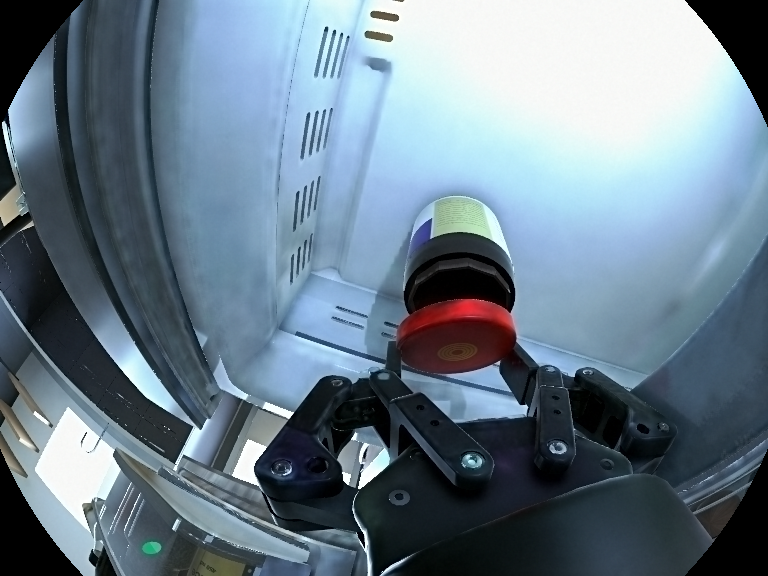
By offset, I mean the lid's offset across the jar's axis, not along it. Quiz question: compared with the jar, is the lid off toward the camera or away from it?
Away from it

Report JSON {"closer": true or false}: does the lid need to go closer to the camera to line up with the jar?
{"closer": true}

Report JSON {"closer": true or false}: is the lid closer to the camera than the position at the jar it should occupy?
{"closer": false}

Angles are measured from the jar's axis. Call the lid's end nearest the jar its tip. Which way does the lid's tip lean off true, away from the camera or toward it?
Toward

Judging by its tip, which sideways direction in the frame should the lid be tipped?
Right

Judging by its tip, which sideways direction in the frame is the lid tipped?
Left

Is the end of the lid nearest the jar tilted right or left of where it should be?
left

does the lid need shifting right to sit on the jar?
yes

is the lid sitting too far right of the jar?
no
